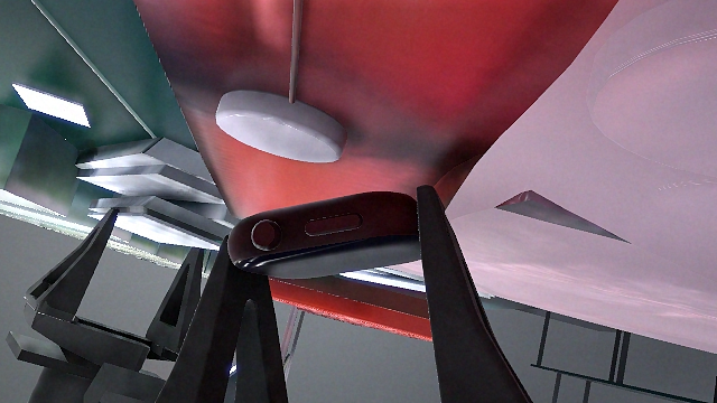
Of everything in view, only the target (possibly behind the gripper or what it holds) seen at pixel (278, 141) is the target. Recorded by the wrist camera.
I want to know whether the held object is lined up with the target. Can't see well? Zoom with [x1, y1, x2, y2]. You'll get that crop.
[190, 10, 580, 400]
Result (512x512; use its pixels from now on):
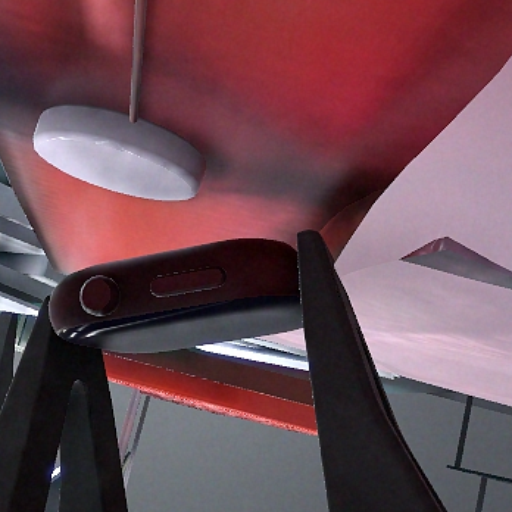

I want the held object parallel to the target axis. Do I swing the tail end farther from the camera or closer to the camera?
farther

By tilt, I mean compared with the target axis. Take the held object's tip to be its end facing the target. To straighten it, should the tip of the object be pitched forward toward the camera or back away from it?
The tip should be pitched forward toward the camera.
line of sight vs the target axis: 75°
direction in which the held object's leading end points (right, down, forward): [-0.12, -0.97, 0.23]
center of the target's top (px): (115, 172)

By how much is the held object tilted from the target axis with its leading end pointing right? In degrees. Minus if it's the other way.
-21

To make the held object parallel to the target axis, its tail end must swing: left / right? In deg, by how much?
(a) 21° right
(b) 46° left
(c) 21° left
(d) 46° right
c
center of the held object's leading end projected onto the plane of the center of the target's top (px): (208, 203)

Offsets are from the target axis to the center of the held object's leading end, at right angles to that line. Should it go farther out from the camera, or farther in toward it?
Farther in toward the camera, 3.1 mm.

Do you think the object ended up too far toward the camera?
No

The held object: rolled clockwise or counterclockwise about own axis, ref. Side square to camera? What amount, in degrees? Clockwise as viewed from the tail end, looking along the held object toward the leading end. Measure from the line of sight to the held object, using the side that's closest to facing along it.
counterclockwise, 17°
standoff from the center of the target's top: 12.3 mm
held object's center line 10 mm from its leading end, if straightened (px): (176, 323)

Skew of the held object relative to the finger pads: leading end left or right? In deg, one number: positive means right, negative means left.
1
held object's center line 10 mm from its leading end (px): (197, 324)
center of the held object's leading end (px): (190, 268)
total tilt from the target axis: 21°
